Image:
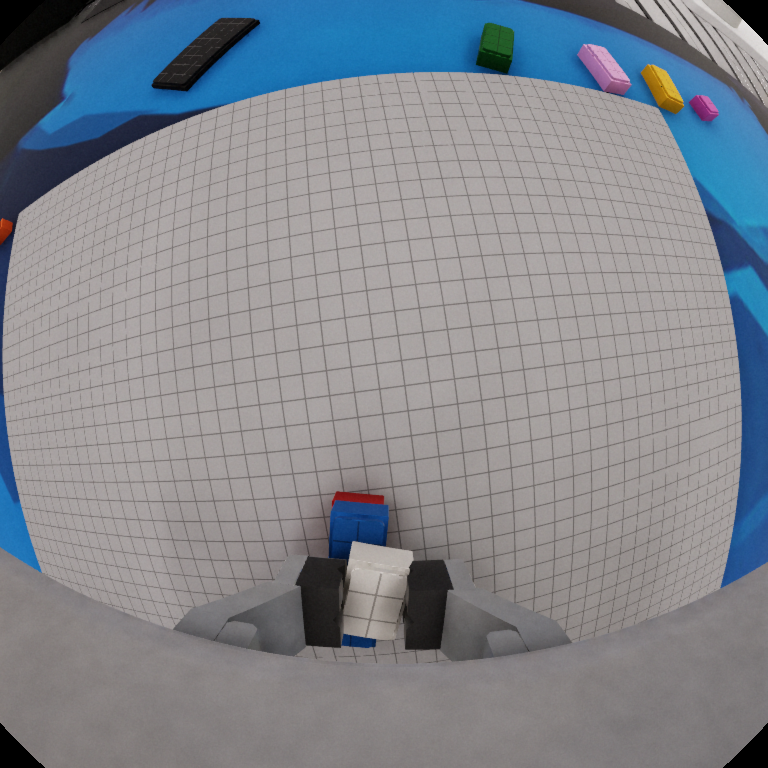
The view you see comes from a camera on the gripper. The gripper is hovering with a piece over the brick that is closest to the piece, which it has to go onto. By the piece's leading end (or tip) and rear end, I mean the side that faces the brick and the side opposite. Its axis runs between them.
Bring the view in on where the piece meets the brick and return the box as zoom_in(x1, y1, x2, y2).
zoom_in(280, 410, 570, 700)
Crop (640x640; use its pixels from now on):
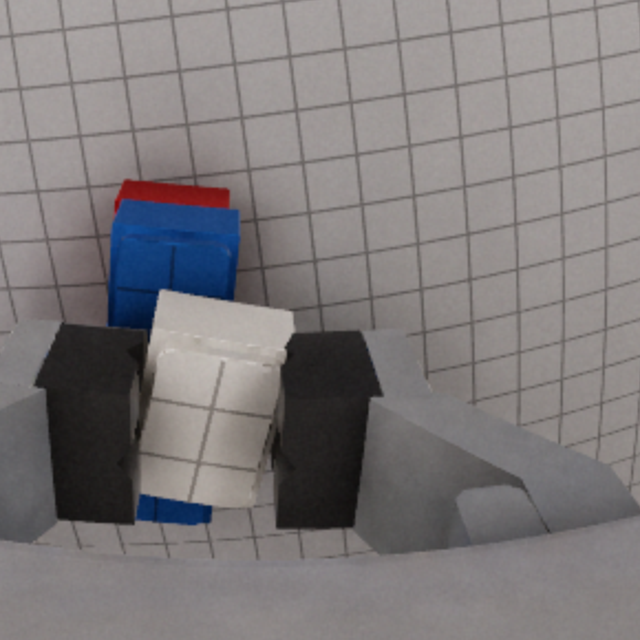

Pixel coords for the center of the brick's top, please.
(162, 400)

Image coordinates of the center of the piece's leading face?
(208, 381)

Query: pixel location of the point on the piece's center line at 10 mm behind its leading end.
(205, 428)

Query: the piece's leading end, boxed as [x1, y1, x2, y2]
[130, 288, 293, 461]

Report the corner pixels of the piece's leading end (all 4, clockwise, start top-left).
(159, 288), (293, 311), (252, 461), (130, 441)

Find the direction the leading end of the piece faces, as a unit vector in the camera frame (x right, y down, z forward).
[0.00, -0.02, 1.00]

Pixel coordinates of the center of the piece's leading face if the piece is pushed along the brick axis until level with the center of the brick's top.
(209, 368)

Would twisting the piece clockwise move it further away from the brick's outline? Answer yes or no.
Yes

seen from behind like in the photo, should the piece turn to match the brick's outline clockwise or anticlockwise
anticlockwise

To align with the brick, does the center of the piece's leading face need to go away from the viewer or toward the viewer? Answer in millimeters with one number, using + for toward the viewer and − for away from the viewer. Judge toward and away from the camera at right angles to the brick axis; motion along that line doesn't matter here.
-6

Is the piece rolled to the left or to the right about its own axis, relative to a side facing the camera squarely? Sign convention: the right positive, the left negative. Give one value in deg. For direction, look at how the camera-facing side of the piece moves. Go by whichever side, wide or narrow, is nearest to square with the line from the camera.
7.9

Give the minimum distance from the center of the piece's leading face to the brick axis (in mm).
8 mm
